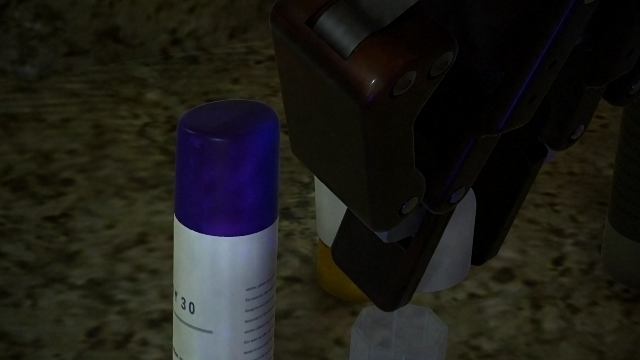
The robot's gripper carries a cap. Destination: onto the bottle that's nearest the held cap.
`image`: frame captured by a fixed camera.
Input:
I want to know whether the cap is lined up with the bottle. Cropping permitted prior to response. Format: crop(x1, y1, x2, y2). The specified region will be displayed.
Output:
crop(300, 150, 510, 360)
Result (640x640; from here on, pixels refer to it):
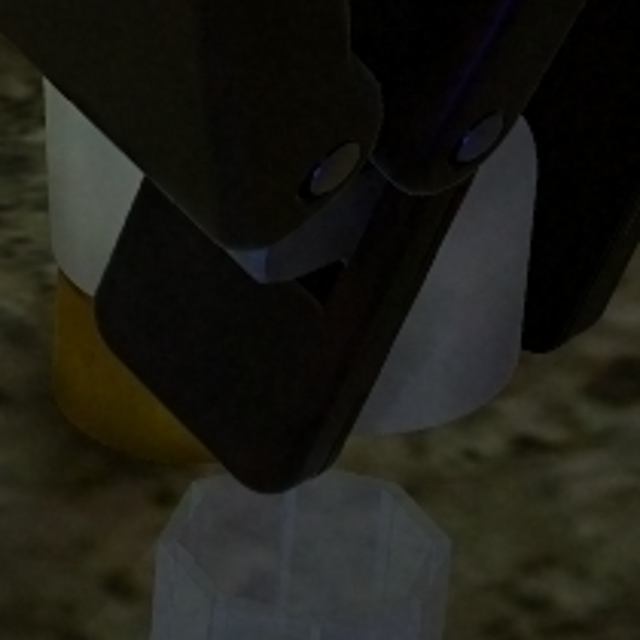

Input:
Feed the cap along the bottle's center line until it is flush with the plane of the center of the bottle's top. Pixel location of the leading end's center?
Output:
[323, 498]

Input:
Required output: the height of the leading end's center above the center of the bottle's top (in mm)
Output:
15 mm

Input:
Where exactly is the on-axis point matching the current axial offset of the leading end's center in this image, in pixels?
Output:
[318, 377]

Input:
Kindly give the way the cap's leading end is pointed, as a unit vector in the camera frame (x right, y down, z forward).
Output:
[-0.06, 0.86, 0.50]

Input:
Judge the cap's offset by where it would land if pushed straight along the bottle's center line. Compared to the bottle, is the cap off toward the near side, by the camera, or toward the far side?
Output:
Toward the far side, 6 mm.

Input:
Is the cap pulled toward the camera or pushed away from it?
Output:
pushed

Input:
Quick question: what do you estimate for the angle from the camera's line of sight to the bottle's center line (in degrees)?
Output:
56 degrees

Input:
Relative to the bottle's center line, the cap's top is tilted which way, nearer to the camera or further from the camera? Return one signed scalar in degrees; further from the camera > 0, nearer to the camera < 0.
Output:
0

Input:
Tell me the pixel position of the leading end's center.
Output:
[337, 336]

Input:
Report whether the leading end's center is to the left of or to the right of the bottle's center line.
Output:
right

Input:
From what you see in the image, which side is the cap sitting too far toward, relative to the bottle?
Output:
The right

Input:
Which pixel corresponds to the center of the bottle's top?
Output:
[304, 540]

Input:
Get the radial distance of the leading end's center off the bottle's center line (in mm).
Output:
6 mm

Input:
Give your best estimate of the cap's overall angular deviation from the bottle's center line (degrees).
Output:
1 degree
